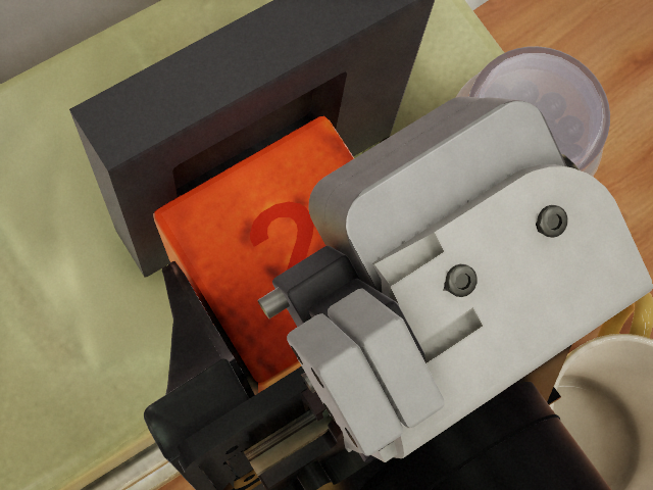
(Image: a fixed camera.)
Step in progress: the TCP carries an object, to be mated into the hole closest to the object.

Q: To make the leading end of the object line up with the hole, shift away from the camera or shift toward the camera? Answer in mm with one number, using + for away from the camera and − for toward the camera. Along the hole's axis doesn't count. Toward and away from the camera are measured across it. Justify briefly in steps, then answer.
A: Leading end at (240, 188), hole at (260, 156)
Gap along the axis ≈ 8.0 mm
Pushed straight in, it lands at (227, 169)
Its miss has a component of 7.1 px toward the camera
Scale that way ≈ 0.94 px/mm
Offset = 7.1 / 0.94 = 7.6 mm
Answer: 7.6

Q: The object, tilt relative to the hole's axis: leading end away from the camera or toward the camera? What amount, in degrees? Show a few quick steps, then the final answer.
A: Leading end at (240, 188)
30 mm back along its center line: (288, 264)
If it were straight, that would be at (289, 263)
The difference has a component of 0.7 px away from the camera
At about 0.66 px/mm, that's 0.7 / 0.66 = 1.1 mm
Its rear end leans asin(1.1 / 30) = 2° that way, so its leading end points toward the camera
Answer: Toward, 2°

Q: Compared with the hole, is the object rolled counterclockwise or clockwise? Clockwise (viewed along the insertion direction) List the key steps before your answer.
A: Across its leading end, its midline runs from (160, 235) to (318, 143)
Matched to the hole, that would run from (159, 234) to (318, 144)
So it's rolled about 2° counterclockwise
Answer: Counterclockwise

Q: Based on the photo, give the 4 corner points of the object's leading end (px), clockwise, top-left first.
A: (150, 209), (323, 111), (314, 171), (168, 256)

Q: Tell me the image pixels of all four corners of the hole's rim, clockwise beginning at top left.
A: (171, 168), (347, 69), (332, 146), (183, 232)

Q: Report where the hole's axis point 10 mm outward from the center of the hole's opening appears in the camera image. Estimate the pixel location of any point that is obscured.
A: (276, 180)

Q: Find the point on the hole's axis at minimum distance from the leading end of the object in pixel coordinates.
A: (273, 175)
